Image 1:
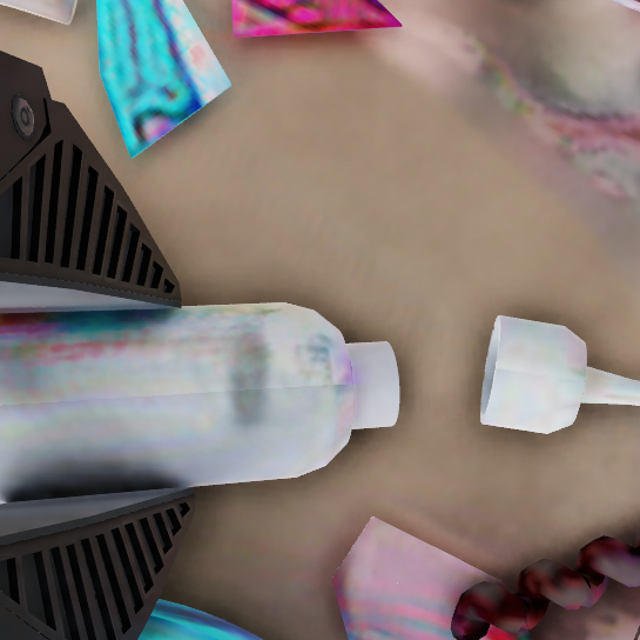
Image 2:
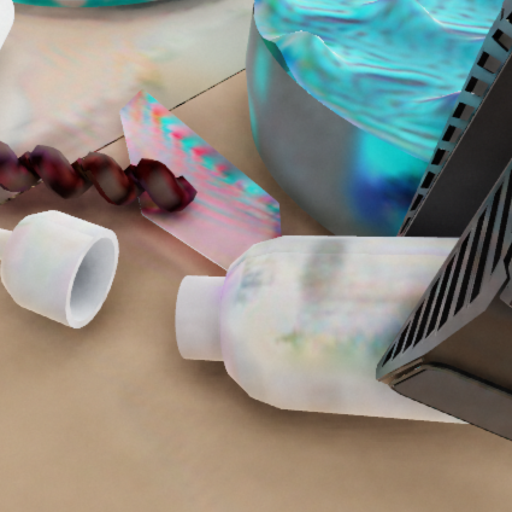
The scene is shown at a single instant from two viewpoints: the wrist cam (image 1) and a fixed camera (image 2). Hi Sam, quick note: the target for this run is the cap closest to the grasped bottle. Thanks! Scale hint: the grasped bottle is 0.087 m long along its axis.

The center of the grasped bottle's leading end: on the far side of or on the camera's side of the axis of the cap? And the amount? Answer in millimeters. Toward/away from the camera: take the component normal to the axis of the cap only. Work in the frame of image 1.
far side, 5.2 mm
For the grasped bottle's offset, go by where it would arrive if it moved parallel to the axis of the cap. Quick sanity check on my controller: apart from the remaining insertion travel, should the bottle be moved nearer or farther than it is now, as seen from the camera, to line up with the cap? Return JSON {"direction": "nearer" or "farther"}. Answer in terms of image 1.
{"direction": "nearer"}
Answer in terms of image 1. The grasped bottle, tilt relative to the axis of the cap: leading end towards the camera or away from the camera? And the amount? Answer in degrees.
away, 13°
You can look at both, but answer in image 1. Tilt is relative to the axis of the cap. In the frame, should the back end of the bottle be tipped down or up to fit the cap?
up
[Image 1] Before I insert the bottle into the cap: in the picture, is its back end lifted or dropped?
Dropped
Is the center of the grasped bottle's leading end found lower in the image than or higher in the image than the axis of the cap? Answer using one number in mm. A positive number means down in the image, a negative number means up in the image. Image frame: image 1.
5.4
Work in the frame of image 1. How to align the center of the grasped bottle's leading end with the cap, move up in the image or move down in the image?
up
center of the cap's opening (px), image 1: (490,369)
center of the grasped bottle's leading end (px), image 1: (388,383)
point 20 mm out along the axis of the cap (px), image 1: (379,351)
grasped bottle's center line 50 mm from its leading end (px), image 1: (98,402)
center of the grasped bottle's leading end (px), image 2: (187,317)
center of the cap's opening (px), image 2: (93,279)
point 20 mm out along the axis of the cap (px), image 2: (188,316)
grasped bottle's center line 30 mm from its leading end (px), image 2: (351,324)
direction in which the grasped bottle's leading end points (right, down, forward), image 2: [-0.92, 0.01, 0.40]
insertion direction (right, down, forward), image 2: [-0.85, -0.29, 0.45]
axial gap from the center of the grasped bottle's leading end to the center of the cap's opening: 17.5 mm
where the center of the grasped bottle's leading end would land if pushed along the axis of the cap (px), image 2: (106,285)
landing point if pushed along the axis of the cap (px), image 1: (482,398)
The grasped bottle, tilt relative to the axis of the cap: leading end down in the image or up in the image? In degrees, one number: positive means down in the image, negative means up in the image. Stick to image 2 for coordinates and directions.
18
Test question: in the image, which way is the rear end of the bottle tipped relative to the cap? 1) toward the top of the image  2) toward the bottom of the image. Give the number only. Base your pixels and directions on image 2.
1
